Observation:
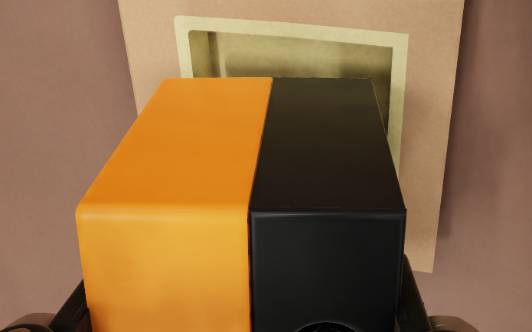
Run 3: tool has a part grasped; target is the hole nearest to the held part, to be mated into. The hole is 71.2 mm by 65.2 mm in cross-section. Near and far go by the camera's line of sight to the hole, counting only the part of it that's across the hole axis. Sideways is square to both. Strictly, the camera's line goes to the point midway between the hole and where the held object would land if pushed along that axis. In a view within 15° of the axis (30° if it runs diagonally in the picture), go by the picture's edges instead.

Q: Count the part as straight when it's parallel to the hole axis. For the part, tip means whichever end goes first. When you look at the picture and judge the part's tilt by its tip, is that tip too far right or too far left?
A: The tip is too far left.
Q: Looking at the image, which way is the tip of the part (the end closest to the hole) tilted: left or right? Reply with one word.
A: left
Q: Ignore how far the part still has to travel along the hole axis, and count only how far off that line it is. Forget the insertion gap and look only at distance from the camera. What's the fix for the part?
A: Move it toward the camera.
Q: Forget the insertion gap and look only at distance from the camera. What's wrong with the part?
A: Too far from the camera.
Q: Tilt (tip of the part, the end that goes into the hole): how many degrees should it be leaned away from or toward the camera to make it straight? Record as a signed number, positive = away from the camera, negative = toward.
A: -14°
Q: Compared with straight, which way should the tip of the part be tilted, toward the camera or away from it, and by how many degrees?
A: Toward the camera, 14°
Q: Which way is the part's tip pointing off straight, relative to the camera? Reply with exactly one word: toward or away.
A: away
